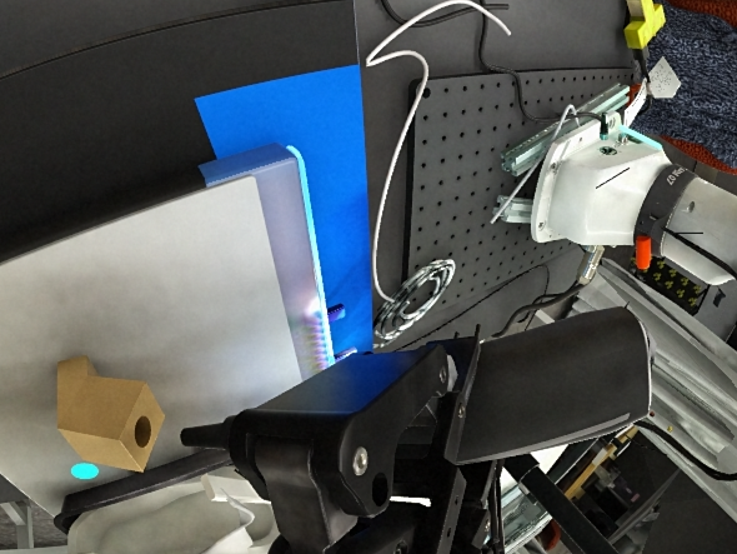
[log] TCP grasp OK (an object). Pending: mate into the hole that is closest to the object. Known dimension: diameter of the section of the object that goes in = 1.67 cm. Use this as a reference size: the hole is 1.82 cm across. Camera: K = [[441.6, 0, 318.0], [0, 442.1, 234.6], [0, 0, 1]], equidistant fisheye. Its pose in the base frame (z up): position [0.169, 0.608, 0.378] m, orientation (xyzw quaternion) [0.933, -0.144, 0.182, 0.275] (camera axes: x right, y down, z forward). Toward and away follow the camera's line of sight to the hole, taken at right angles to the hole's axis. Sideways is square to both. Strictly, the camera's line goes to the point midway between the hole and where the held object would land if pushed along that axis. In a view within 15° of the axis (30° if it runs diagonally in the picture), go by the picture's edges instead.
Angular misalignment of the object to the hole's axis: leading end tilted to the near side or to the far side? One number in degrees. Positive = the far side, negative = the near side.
16
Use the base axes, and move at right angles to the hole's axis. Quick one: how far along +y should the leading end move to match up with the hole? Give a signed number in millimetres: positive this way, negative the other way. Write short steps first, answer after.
Move toward the bottom of the picture ≈ -0.1 mm, along [-0.46, -0.46, 0.76]
Move to the far side ≈ 4.0 mm, along [0.19, -0.89, -0.42]
y: -0.1 × -0.46 + 4.0 × -0.89 = -3.5 mm
Final answer: -3.5
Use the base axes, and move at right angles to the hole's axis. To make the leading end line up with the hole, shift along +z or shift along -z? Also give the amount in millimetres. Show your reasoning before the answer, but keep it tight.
Move toward the bottom of the picture ≈ -0.1 mm, along [-0.46, -0.46, 0.76]
Move to the far side ≈ 4.0 mm, along [0.19, -0.89, -0.42]
z: -0.1 × 0.76 + 4.0 × -0.42 = -1.8 mm
Final answer: 1.8 mm -z
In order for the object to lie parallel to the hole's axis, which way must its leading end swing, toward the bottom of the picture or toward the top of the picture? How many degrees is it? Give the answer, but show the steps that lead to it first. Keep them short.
Leading end at (186, 437)
50 mm back along its center line: (269, 433)
If it were straight, that would be at (280, 444)
The difference has a component of 10.3 px toward the top of the picture
At about 2.04 px/mm, that's 10.3 / 2.04 = 5.0 mm
Its rear end leans asin(5.0 / 50) = 6° that way, so its leading end points toward the bottom of the picture
Final answer: 6° up
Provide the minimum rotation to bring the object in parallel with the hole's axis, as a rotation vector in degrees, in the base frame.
[8, 2, -14]
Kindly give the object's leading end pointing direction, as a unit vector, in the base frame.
[-0.83, -0.24, -0.51]
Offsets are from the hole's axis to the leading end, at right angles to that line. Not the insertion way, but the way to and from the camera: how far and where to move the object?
4.0 mm farther from the camera
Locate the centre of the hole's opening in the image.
(143, 431)
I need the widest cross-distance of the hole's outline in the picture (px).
32
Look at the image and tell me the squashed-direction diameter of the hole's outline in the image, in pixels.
16
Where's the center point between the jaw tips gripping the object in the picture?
(467, 391)
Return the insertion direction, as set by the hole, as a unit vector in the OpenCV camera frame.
[-0.99, 0.05, 0.13]
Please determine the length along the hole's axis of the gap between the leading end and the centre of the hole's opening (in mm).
28.7
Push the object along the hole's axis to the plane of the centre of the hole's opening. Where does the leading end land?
(139, 431)
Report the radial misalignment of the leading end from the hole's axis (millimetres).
4.0
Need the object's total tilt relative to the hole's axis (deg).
17
